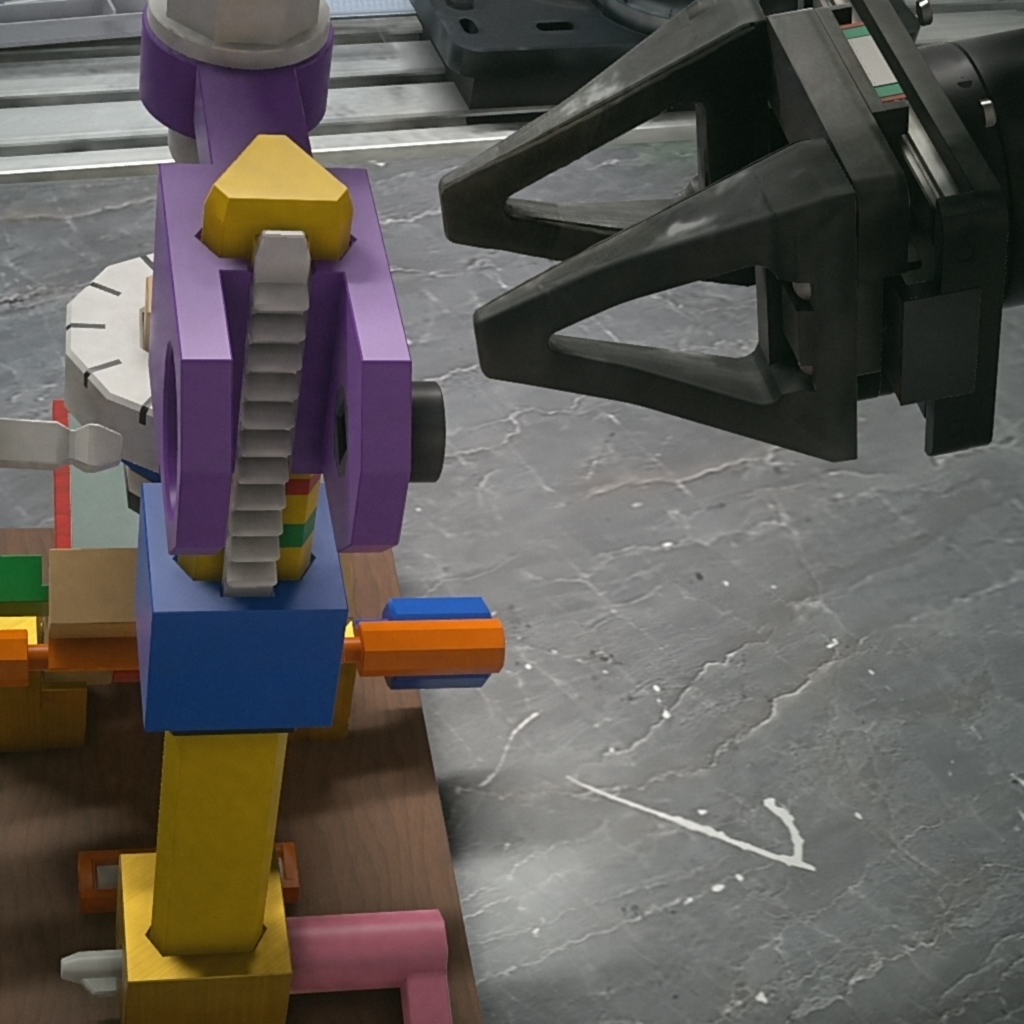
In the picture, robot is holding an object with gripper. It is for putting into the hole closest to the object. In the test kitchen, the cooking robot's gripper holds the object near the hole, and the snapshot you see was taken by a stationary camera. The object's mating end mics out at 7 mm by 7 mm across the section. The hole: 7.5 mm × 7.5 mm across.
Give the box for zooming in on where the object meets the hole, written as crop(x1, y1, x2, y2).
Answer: crop(0, 160, 450, 610)
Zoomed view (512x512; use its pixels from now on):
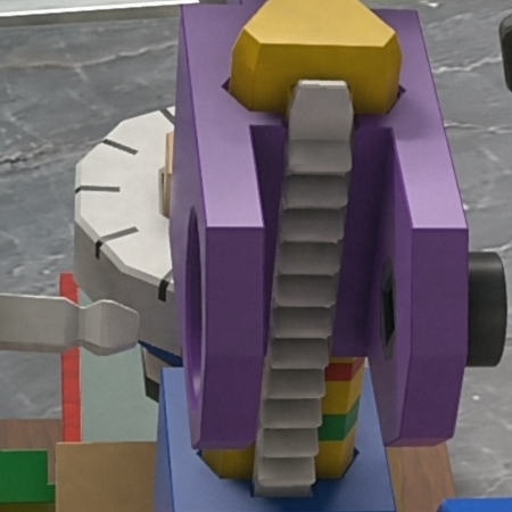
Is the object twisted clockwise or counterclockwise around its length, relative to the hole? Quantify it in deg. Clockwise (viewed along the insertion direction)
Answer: 9 degrees clockwise
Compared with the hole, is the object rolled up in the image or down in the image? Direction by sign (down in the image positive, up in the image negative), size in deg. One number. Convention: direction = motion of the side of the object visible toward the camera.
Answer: 9
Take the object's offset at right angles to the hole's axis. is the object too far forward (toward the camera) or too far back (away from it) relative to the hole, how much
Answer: too far back, 4.0 mm
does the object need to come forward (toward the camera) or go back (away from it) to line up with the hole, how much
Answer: forward, 4.0 mm
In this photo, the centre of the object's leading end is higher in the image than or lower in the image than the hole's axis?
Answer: lower
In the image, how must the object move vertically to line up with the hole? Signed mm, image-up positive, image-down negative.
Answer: +2.9 mm
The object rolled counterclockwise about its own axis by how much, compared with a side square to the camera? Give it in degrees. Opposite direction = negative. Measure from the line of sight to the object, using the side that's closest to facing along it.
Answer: 10
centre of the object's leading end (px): [137, 330]
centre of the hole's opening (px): [388, 309]
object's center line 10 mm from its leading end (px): [66, 326]
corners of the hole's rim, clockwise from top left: [390, 275], [393, 326], [386, 342], [383, 292]
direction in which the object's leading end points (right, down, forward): [0.97, 0.05, 0.24]
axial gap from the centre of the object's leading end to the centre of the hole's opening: 35.7 mm
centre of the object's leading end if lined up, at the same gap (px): [139, 309]
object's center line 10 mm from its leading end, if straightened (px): [66, 330]
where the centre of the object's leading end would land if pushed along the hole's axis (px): [384, 329]
